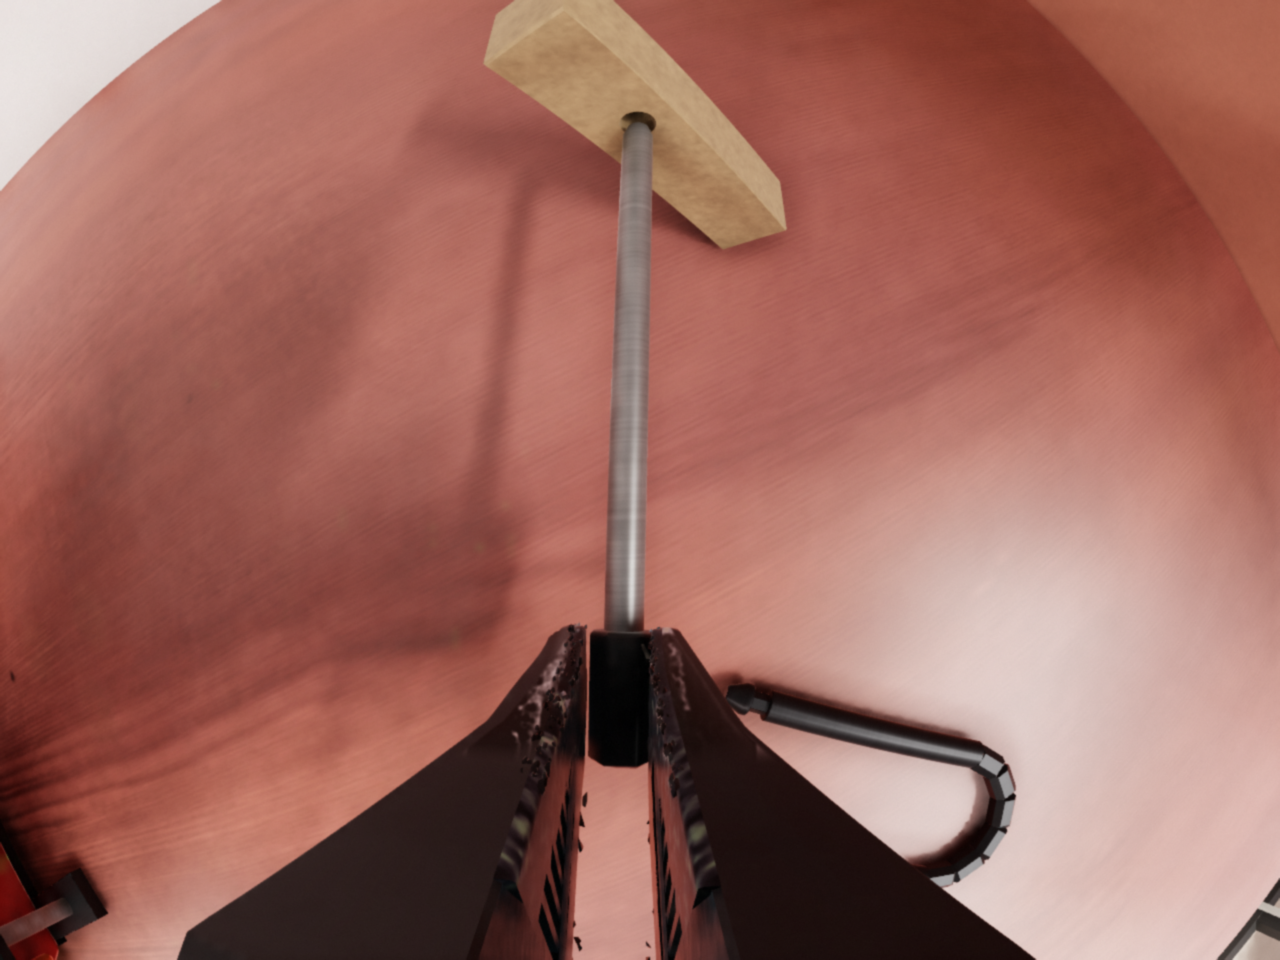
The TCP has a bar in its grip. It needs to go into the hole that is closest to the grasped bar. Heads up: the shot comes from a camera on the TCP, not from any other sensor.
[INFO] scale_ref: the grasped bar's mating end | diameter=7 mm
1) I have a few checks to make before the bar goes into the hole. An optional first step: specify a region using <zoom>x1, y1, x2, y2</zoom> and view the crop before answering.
<zoom>570, 80, 700, 210</zoom>
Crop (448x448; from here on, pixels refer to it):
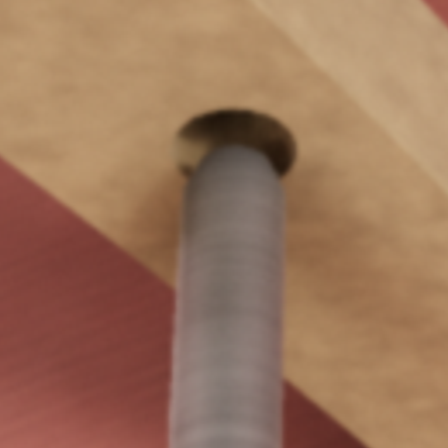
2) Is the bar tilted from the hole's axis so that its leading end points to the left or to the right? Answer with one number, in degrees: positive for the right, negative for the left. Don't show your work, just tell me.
1
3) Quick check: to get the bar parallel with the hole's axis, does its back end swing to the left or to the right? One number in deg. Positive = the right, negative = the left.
1
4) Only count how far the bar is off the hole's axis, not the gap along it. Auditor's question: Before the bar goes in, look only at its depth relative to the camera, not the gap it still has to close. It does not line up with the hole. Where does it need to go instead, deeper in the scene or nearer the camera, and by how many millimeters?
Nearer the camera, 1.7 mm
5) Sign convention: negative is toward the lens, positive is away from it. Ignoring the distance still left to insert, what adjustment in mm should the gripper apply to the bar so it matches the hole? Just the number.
-1.7
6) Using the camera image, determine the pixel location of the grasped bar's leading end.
[234, 168]
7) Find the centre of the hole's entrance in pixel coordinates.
[233, 151]
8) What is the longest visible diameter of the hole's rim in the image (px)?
126 px
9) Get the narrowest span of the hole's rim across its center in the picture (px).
83 px
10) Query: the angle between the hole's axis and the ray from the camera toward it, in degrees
46°
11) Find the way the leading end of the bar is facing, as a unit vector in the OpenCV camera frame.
[0.02, -0.98, 0.18]
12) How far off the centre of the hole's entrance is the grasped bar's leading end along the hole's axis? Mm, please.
0.1 mm
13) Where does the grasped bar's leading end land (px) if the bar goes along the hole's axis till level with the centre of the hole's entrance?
[234, 167]
